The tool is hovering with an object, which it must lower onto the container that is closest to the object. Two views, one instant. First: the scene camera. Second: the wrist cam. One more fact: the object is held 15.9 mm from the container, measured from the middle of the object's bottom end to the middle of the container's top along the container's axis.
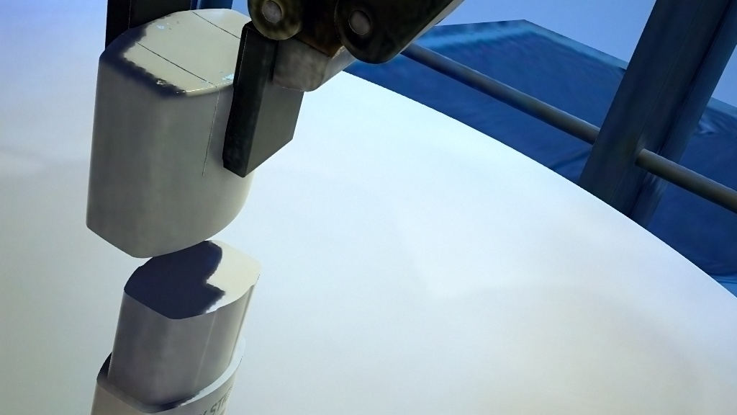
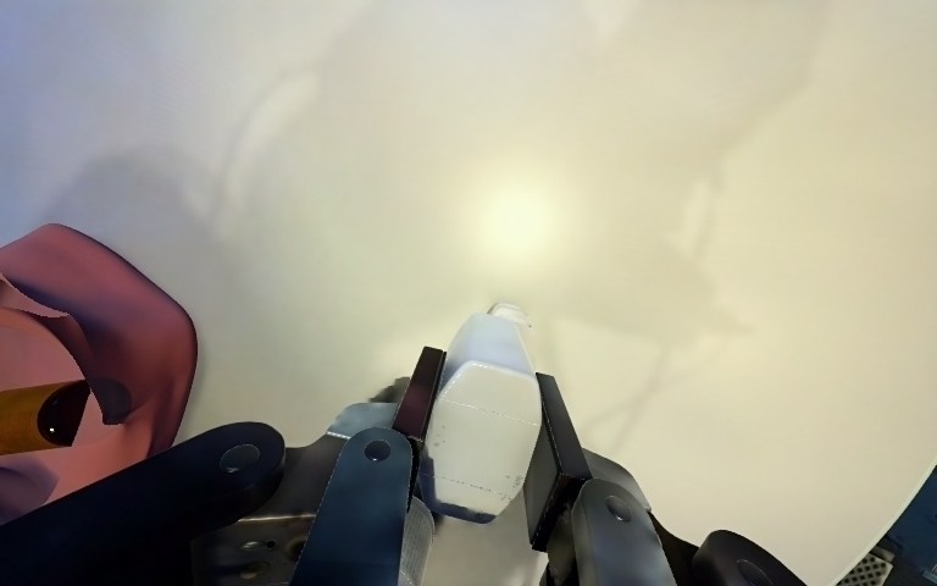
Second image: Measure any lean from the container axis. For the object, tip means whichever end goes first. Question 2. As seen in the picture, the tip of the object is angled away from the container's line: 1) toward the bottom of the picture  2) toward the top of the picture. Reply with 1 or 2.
2
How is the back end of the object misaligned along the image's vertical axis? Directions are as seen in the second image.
Tilted down
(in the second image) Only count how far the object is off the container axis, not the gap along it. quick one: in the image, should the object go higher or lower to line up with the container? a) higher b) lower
b
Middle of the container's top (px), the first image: [197, 275]
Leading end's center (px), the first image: [173, 202]
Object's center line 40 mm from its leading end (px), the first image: [199, 63]
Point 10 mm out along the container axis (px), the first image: [206, 242]
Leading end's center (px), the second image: [480, 369]
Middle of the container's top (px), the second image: [506, 366]
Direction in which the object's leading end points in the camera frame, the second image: [0.05, -0.21, 0.98]
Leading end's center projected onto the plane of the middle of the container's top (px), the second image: [481, 359]
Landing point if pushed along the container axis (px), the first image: [161, 255]
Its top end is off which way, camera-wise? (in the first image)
Toward the camera.
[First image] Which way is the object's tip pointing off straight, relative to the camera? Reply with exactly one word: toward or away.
away
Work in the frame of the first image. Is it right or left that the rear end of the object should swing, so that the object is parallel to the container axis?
Right
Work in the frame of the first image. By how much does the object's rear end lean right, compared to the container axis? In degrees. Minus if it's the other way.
-2
